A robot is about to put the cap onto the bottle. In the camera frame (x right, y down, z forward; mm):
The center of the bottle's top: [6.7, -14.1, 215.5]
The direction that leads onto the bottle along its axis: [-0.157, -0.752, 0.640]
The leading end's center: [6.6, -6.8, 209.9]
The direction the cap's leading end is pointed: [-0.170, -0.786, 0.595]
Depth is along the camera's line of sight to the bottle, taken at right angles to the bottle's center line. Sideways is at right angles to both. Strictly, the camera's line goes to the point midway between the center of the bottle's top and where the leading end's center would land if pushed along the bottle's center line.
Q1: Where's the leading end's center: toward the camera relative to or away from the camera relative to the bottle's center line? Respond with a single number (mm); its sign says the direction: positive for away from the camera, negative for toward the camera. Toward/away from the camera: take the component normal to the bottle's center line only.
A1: 0.2

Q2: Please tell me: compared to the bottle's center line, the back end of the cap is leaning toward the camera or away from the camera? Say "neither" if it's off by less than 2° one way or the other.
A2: Away

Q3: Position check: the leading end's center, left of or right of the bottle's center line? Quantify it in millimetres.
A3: Left, 1.6 mm
